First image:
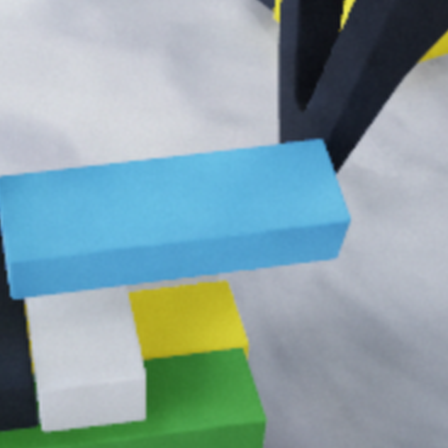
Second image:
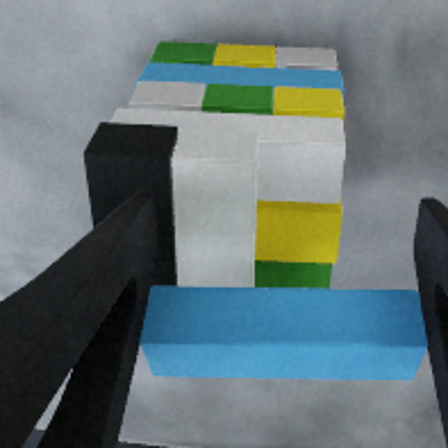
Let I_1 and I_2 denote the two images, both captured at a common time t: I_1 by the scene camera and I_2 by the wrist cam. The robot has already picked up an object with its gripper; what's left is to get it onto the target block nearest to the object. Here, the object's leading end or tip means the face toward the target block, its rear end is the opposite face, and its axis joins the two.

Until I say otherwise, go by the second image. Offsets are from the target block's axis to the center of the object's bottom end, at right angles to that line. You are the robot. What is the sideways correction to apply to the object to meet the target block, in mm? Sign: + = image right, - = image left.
+2.9 mm
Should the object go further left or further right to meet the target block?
right
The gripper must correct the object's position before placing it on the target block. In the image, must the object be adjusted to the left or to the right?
To the right
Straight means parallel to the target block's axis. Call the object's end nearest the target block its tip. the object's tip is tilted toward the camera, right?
yes
